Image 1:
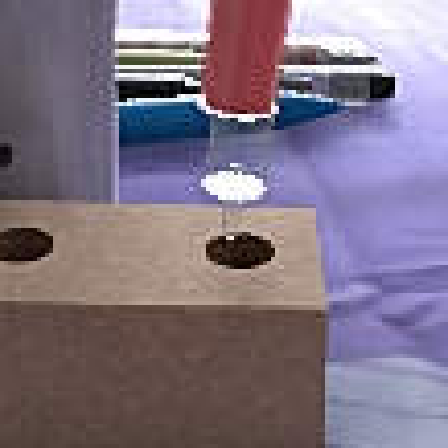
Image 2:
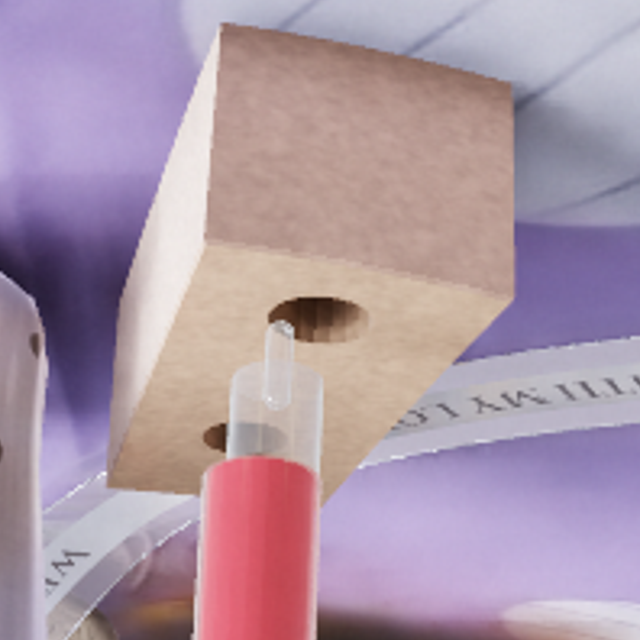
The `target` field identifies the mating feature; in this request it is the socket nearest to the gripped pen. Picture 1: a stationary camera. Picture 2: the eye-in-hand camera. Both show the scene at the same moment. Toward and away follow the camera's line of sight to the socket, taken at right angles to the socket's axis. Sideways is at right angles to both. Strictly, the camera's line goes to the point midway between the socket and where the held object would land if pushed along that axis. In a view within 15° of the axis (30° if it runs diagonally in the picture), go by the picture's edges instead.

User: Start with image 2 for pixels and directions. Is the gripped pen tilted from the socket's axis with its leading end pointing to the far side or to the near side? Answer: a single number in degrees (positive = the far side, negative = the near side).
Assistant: 4

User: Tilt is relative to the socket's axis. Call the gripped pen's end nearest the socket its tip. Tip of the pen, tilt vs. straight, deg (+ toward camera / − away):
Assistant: -4°

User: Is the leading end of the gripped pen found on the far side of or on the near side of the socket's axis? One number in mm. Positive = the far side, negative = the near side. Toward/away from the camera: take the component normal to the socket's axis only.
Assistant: 1

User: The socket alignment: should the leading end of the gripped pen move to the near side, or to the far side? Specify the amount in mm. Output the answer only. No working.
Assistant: Near side, 1 mm

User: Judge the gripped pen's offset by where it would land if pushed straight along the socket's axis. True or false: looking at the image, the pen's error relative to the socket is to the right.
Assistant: False

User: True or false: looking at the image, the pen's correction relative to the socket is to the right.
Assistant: True
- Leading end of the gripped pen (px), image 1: (229, 237)
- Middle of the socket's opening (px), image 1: (239, 250)
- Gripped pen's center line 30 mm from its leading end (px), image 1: (254, 23)
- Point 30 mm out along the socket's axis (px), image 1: (247, 33)
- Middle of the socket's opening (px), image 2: (320, 320)
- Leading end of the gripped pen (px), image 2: (281, 322)
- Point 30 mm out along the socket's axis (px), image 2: (308, 589)
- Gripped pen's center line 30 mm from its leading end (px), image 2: (268, 581)
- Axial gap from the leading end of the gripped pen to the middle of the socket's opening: 0 mm
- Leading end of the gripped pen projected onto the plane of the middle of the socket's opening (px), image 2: (281, 321)
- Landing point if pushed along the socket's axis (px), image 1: (229, 238)

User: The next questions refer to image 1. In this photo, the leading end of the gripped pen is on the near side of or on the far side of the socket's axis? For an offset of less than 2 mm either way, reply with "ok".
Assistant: Far side

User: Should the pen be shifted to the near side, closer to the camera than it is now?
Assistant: Yes

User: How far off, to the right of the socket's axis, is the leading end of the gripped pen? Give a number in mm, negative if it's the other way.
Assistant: -1

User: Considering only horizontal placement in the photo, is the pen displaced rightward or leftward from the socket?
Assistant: It's displaced leftward.
